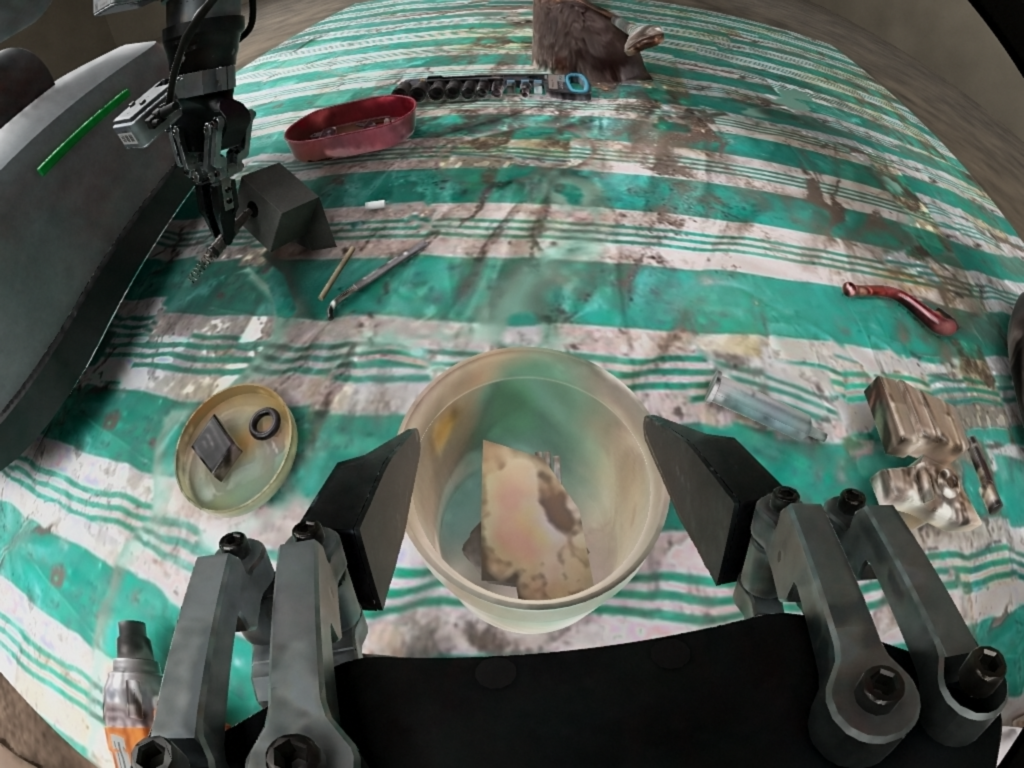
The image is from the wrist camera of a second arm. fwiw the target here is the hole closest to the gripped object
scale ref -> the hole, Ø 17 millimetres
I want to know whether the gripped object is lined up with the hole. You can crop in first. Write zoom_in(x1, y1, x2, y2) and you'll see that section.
zoom_in(200, 180, 300, 280)
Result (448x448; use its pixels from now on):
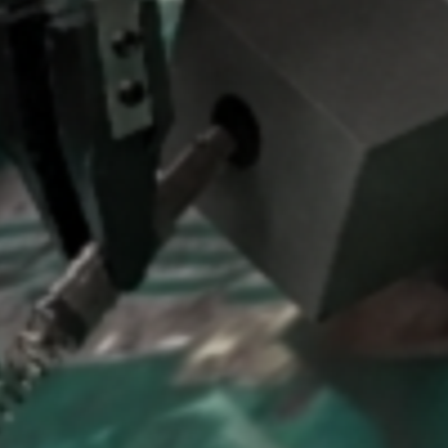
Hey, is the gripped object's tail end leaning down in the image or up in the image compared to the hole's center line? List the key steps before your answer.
Leading end at (223, 137)
50 mm back along its center line: (71, 309)
If it were straight, that would be at (37, 226)
The difference has a component of 90.5 px down in the image
At about 4.87 px/mm, that's 90.5 / 4.87 = 18.6 mm
Its tail end leans asin(18.6 / 50) = 22° that way, so its leading end points up in the image
So: down
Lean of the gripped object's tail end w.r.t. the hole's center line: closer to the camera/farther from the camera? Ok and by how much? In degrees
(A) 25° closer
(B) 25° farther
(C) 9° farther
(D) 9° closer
C
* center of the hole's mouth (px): (236, 131)
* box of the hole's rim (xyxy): [211, 93, 261, 169]
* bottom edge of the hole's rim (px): (250, 168)
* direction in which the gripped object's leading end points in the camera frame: [0.39, -0.82, 0.41]
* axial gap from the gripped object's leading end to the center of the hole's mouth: 3.3 mm
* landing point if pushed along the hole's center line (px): (235, 132)
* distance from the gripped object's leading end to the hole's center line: 0.4 mm
